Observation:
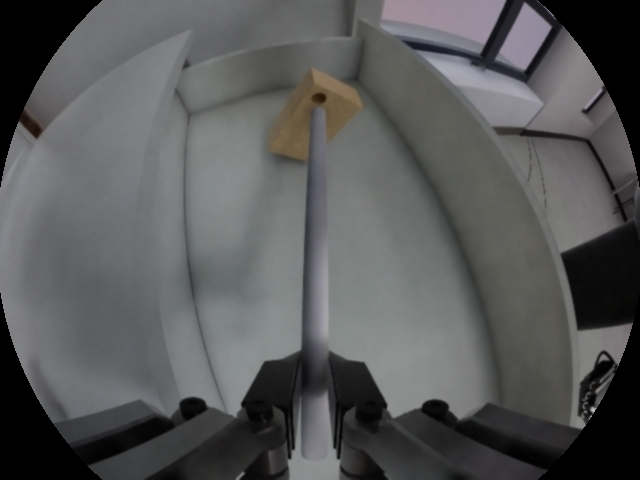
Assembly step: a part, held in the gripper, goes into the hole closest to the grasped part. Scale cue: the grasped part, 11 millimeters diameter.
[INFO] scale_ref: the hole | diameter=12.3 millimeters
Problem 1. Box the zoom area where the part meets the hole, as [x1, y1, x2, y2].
[260, 50, 360, 150]
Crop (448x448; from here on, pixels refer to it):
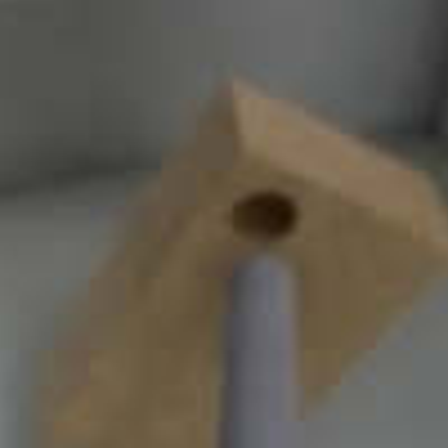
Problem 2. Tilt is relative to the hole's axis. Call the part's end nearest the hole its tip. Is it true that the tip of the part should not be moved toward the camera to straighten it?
No
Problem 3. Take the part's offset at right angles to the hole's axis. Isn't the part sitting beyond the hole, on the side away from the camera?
Yes
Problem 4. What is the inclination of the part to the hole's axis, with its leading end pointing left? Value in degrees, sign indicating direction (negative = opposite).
-5.9
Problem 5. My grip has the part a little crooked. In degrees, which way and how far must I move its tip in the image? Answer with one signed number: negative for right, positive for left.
5.9°
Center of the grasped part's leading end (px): [260, 274]
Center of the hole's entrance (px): [264, 217]
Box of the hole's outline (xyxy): [230, 191, 297, 243]
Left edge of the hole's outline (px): [230, 224]
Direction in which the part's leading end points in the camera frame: [0.00, -0.90, 0.44]
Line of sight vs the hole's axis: 35.8°
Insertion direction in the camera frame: [-0.12, -0.94, 0.32]
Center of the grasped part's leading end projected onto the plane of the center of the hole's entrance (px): [253, 239]
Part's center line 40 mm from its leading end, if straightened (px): [291, 431]
